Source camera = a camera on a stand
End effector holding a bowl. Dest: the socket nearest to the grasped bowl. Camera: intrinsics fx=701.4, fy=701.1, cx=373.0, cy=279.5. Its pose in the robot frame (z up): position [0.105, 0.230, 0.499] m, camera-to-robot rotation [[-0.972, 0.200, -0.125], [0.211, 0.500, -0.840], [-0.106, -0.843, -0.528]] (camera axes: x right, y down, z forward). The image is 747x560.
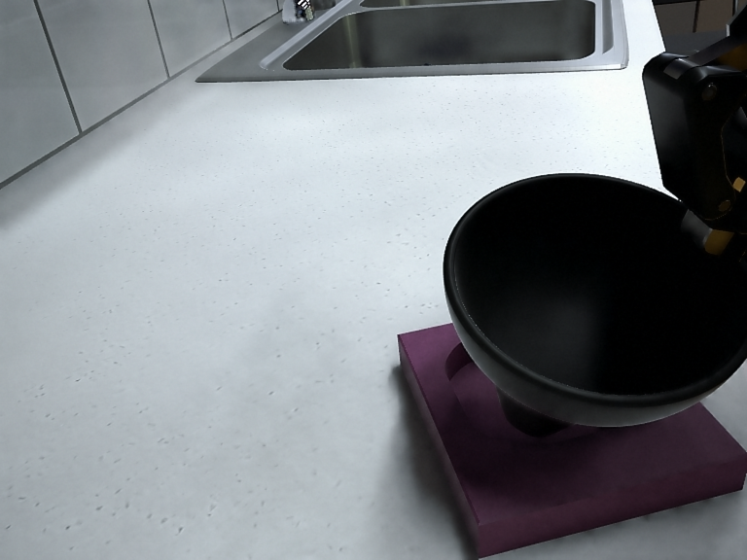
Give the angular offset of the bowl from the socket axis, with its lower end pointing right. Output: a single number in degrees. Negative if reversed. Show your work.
Lower end at [566, 361]
50 mm back along its center line: [590, 291]
If it were straight, that would be at [571, 269]
The difference has a component of 19.0 px right
At about 2.5 px/mm, that's 19.0 / 2.5 = 7.6 mm
Its tail end leans asin(7.6 / 50) = 9° that way, so its lower end points left
So: -9

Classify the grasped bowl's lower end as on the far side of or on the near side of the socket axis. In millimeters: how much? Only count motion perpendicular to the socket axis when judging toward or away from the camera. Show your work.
Lower end at [566, 361], socket at [539, 376]
Gap along the axis ≈ 12.0 mm
Pushed straight in, it lands at [565, 381]
Its miss has a component of 3.1 px to the near side
Scale that way ≈ 1.37 px/mm
Offset = 3.1 / 1.37 = 2.3 mm
So: Near side, 2.3 mm

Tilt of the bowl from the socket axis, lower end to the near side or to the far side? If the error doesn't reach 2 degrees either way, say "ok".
Far side

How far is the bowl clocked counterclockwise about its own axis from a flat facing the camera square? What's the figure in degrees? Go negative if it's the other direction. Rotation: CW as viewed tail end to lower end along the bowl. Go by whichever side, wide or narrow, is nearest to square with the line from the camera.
34

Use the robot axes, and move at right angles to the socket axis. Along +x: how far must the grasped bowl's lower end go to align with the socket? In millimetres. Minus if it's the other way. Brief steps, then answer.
Move right ≈ -12.0 mm, along [-0.90, 0.43, 0.00]
Move to the far side ≈ 2.3 mm, along [-0.43, -0.90, 0.00]
x: -12.0 × -0.9 + 2.3 × -0.43 = 9.8 mm
So: 9.8

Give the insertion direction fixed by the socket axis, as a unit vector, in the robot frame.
[0.00, 0.00, -1.00]

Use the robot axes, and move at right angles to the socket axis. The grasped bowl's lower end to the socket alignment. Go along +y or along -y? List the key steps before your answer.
Move right ≈ -12.0 mm, along [-0.90, 0.43, 0.00]
Move to the far side ≈ 2.3 mm, along [-0.43, -0.90, 0.00]
y: -12.0 × 0.43 + 2.3 × -0.9 = -7.2 mm
So: -y

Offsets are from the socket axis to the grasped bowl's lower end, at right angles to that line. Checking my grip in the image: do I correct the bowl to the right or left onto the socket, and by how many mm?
Left, 12.0 mm

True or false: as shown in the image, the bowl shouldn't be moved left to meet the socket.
False

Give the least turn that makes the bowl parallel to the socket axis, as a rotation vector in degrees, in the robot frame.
[17, 1, 0]
